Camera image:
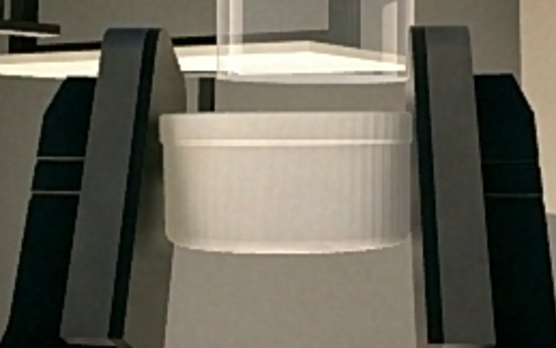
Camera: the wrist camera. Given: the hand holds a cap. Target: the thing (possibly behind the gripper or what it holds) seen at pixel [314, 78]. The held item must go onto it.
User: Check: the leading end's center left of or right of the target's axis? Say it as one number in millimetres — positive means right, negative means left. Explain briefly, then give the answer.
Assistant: Leading end at (286, 114), target at (314, 78)
Gap along the axis ≈ 4.6 mm
Pushed straight on, it lands at (286, 76)
Its miss has a component of 27.6 px left
Scale that way ≈ 8.07 px/mm
Offset = 27.6 / 8.07 = 3.4 mm
=> -3.4
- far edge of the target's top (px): (313, 83)
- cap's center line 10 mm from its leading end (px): (287, 198)
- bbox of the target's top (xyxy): [216, 73, 412, 83]
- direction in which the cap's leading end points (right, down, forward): [-0.01, -0.99, 0.12]
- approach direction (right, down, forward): [0.01, -0.99, 0.11]
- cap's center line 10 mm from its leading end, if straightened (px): (285, 198)
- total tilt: 1°
